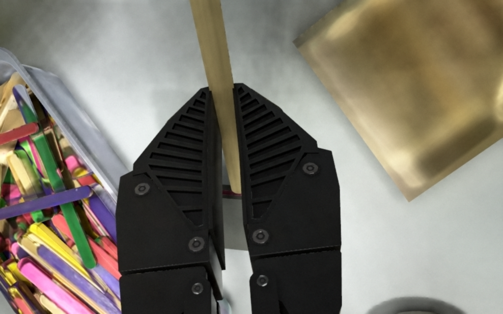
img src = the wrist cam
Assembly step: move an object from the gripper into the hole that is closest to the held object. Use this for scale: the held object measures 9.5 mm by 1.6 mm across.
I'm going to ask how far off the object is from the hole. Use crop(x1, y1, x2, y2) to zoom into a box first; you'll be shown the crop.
crop(200, 120, 300, 220)
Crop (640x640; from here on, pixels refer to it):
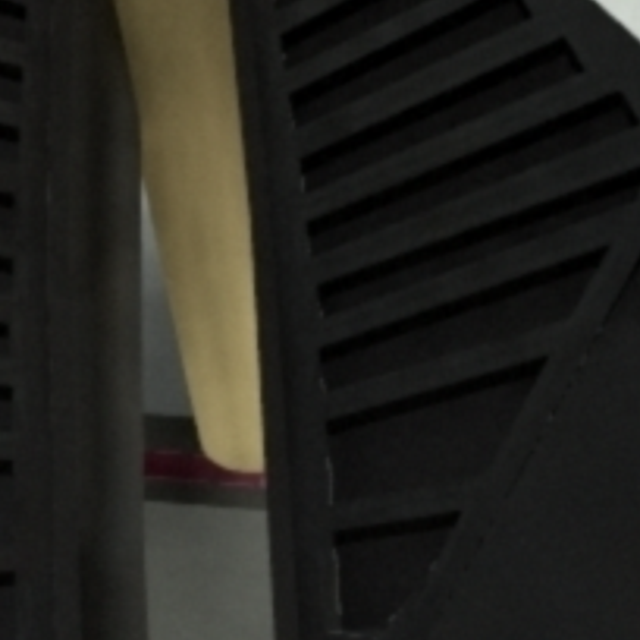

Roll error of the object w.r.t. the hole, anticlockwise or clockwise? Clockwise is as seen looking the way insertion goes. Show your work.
Across its leading end, its midline runs from (221, 468) to (311, 458)
Matched to the hole, that would run from (222, 460) to (311, 466)
So it's rolled about 12° anticlockwise
Answer: Anticlockwise

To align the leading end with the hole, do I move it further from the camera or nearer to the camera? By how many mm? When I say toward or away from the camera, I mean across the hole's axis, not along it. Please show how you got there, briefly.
Leading end at (266, 463), hole at (200, 467)
Gap along the axis ≈ 1.0 mm
Pushed straight in, it lands at (267, 471)
Its miss has a component of 13.5 px nearer to the camera
Scale that way ≈ 9.38 px/mm
Offset = 13.5 / 9.38 = 1.4 mm
Answer: Further, 1.4 mm

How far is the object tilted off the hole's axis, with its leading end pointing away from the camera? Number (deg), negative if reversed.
4
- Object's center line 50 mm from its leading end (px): (180, 11)
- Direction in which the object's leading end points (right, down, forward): [0.09, 0.66, 0.75]
